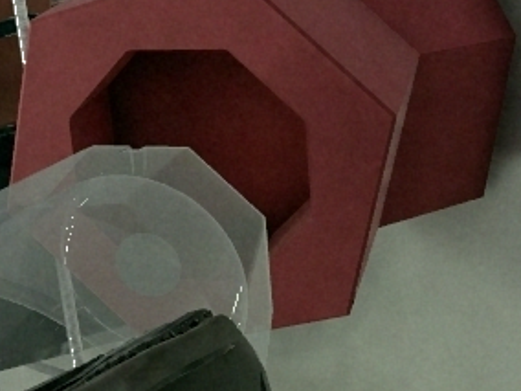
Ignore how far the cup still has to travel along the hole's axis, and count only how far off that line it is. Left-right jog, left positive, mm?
3 mm
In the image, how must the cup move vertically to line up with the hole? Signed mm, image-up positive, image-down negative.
+5 mm
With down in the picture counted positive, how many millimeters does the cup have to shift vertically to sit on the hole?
-5 mm
